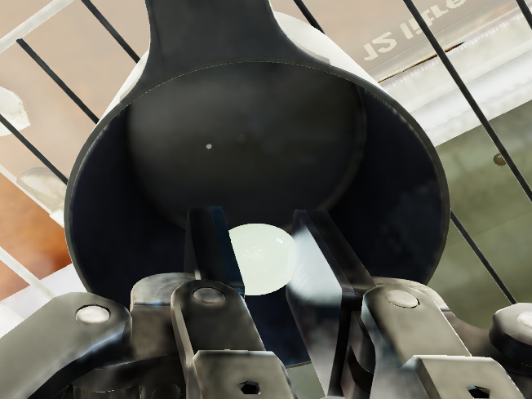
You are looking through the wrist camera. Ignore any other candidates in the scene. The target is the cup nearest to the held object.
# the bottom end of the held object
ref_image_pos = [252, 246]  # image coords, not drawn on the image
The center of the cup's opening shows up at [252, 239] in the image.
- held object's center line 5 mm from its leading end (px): [255, 264]
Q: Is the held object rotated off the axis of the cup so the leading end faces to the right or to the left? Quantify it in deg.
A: left, 2.1°
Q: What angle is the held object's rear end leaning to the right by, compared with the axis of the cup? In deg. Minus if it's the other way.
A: +2.1
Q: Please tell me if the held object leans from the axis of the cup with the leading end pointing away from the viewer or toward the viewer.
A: toward
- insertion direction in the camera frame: [0.05, -0.61, 0.79]
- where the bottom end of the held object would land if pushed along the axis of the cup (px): [251, 236]
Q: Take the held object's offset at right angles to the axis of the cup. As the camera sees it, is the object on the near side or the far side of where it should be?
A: the near side
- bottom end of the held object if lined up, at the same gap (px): [253, 249]
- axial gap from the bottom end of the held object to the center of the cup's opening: 3.1 mm
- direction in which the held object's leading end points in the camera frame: [0.00, -0.67, 0.74]
